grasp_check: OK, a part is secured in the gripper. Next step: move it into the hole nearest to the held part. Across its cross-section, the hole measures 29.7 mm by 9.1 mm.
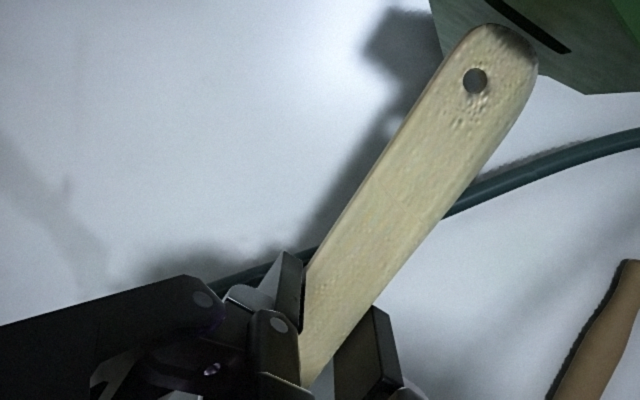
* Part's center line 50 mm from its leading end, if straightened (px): [417, 177]
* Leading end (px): [517, 35]
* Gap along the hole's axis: 2 mm

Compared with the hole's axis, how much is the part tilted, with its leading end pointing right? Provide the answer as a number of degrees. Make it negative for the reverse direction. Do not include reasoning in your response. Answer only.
0
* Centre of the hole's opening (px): [524, 23]

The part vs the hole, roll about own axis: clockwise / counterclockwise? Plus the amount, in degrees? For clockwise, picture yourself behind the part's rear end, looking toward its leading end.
Clockwise, 5°

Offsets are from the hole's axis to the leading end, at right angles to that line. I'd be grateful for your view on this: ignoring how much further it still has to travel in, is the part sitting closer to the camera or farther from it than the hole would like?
farther

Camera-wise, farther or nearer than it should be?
Farther
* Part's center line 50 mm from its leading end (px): [418, 177]
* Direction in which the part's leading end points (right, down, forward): [0.55, -0.82, -0.13]
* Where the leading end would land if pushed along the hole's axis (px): [521, 28]
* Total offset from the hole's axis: 4 mm
